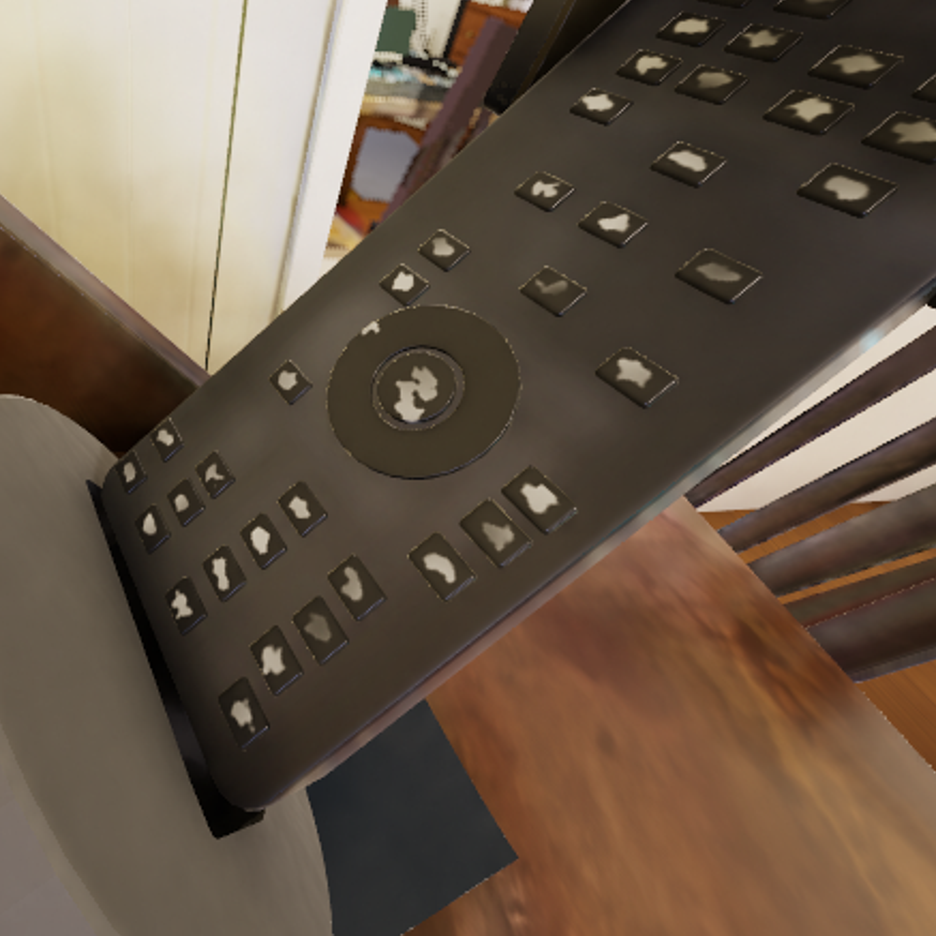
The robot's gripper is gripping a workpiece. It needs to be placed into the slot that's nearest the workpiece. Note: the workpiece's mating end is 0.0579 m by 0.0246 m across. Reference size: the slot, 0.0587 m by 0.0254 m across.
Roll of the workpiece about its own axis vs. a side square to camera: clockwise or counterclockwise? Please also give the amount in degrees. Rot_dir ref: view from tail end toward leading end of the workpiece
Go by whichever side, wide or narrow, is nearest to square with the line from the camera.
clockwise, 23°

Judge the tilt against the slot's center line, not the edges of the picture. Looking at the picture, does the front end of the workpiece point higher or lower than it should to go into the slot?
lower

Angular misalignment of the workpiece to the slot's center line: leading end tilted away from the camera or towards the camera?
away

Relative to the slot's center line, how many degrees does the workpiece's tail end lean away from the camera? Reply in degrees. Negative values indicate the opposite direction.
-11

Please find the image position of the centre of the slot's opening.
[169, 631]

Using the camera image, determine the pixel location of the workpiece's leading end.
[187, 623]

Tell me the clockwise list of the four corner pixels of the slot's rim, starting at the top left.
[83, 475], [147, 520], [272, 816], [211, 842]

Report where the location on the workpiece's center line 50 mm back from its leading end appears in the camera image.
[412, 432]

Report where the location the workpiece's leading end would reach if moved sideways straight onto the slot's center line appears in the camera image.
[186, 619]

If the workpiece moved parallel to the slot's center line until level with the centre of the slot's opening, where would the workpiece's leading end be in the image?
[170, 635]
